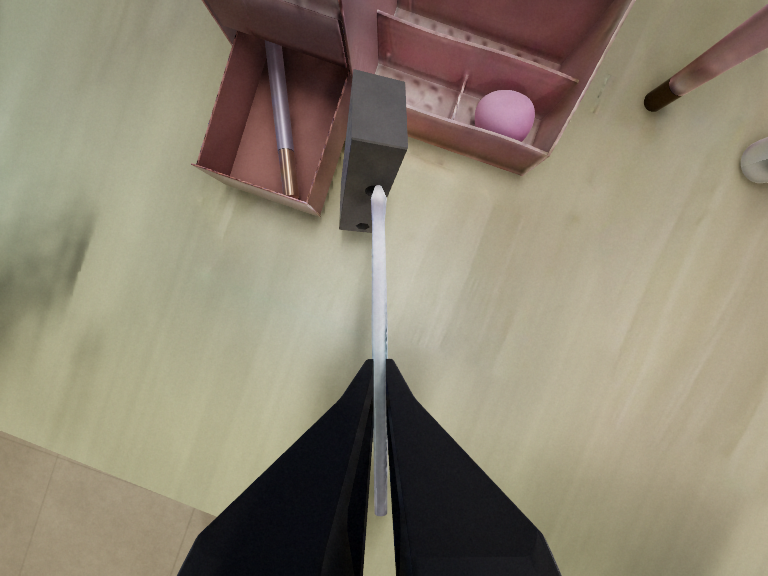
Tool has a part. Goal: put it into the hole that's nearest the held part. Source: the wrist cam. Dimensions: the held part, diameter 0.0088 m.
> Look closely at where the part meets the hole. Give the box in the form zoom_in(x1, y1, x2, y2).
zoom_in(340, 140, 450, 250)
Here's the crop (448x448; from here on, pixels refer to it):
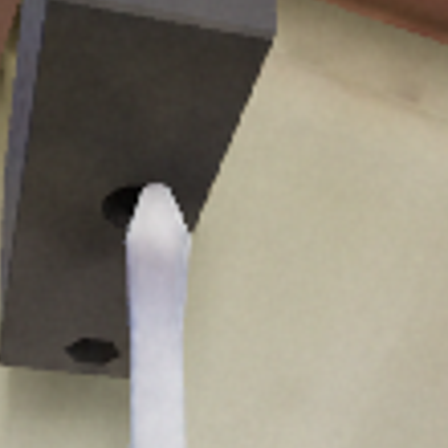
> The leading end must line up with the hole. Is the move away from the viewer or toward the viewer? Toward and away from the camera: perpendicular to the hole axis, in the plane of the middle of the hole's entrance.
away
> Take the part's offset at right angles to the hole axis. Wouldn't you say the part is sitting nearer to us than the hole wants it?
Yes
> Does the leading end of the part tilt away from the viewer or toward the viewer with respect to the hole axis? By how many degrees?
away, 4 degrees
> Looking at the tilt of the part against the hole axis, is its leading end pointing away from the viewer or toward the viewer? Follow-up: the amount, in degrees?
away, 4 degrees
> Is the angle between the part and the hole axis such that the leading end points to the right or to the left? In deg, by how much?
0 degrees
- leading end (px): [156, 193]
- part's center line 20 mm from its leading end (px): [157, 317]
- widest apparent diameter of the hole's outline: 75 px
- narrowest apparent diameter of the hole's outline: 46 px
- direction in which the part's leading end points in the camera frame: [-0.01, -0.95, 0.32]
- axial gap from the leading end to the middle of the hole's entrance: 2 mm
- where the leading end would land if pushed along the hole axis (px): [156, 178]
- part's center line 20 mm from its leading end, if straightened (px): [157, 324]
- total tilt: 4 degrees
